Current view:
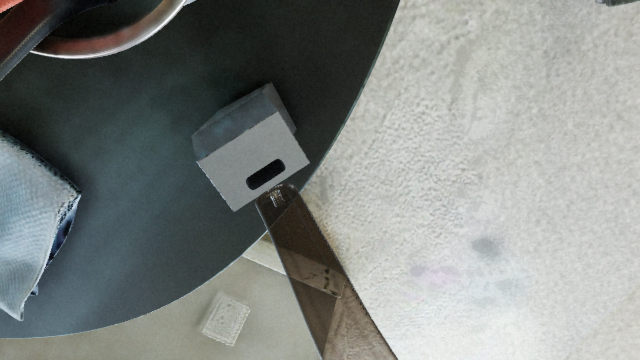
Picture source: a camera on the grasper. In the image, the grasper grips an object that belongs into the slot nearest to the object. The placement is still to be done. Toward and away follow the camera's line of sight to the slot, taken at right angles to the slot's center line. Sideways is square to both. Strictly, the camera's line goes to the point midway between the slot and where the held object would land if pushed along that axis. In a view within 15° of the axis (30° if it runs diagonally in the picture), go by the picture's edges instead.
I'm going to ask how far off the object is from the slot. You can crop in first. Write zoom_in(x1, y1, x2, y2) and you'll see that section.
zoom_in(210, 150, 350, 290)
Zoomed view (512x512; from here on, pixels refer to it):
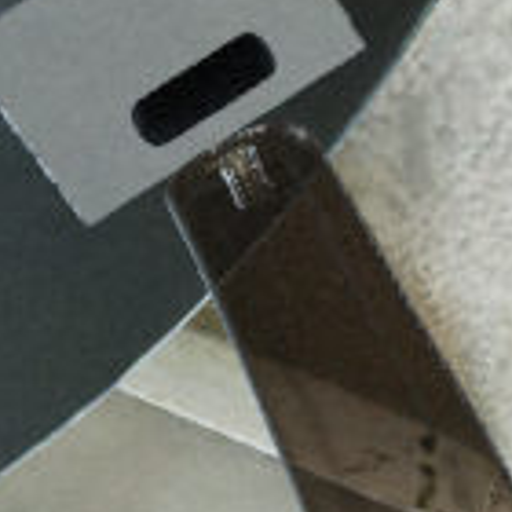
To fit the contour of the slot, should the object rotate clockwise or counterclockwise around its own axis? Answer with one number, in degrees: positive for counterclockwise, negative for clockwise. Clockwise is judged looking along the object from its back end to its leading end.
7
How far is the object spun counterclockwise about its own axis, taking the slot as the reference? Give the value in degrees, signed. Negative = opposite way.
-7
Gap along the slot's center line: 31.8 mm
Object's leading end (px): [232, 154]
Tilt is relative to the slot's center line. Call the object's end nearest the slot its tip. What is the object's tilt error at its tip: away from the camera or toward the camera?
The tip is off by 5° away from the camera.
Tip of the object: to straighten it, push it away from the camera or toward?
Toward
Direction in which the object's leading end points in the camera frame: [-0.25, -0.28, 0.93]
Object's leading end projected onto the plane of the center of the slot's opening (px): [192, 80]
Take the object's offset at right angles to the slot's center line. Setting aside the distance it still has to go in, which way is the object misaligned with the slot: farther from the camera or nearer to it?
Nearer
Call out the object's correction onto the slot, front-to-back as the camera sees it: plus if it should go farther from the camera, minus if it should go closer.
+2.4 mm
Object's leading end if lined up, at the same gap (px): [244, 164]
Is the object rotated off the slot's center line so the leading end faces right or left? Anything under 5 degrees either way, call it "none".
none
